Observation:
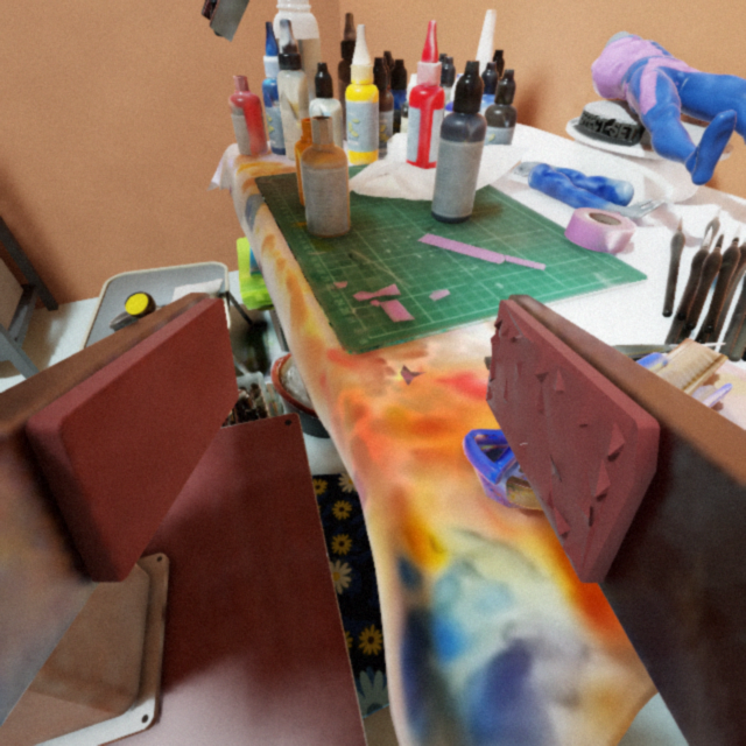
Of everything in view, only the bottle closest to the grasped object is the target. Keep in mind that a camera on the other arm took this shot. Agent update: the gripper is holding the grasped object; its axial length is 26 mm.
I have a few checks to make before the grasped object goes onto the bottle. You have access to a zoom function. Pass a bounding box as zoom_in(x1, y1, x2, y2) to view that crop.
zoom_in(180, 0, 300, 120)
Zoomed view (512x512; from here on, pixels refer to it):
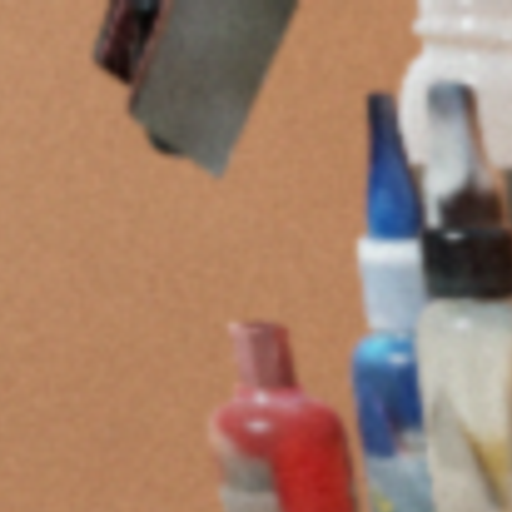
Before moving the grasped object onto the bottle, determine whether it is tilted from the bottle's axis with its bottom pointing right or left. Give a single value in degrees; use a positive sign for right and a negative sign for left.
4
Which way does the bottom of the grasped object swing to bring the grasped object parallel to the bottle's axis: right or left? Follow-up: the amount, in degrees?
left, 4°
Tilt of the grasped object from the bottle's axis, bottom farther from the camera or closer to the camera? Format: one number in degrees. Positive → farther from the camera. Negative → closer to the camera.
19
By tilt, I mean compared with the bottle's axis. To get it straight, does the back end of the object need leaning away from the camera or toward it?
Away from the camera
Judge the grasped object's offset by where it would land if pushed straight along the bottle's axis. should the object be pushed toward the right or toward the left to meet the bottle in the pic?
toward the right
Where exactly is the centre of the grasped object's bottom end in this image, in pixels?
(189,138)
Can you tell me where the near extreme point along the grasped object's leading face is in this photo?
(193,158)
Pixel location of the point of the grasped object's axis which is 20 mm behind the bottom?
(161,31)
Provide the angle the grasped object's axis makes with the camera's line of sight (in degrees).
68°
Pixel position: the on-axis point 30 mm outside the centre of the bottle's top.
(230,172)
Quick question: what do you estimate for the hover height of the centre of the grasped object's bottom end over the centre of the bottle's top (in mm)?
36.1 mm
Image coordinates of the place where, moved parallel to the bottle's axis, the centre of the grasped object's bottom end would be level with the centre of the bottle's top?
(225,325)
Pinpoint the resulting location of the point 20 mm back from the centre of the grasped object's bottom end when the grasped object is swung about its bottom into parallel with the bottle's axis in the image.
(167,24)
